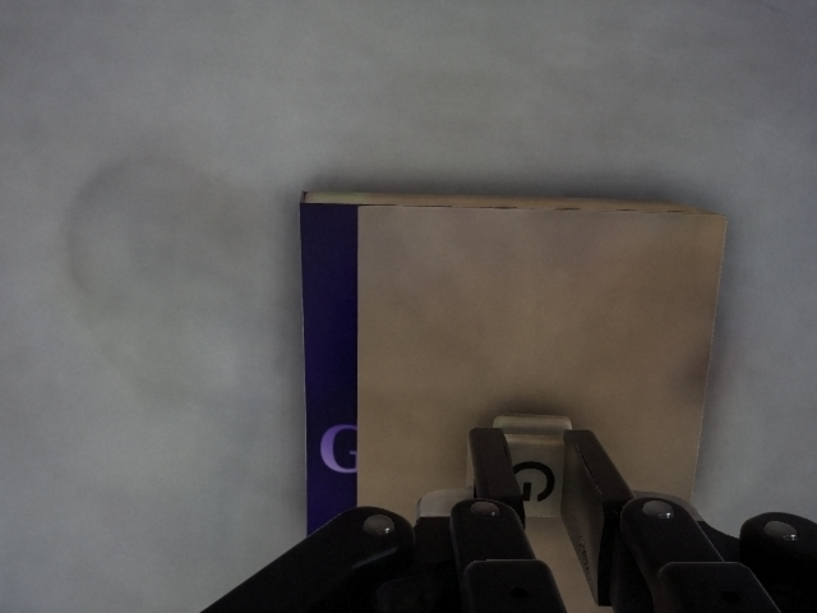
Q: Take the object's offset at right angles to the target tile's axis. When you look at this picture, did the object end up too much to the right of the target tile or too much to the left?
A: left
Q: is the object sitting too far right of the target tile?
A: no
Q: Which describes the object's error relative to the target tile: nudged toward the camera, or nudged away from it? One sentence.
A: It's nudged toward the camera.
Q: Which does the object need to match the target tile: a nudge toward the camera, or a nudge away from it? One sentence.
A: It needs a nudge away from the camera.
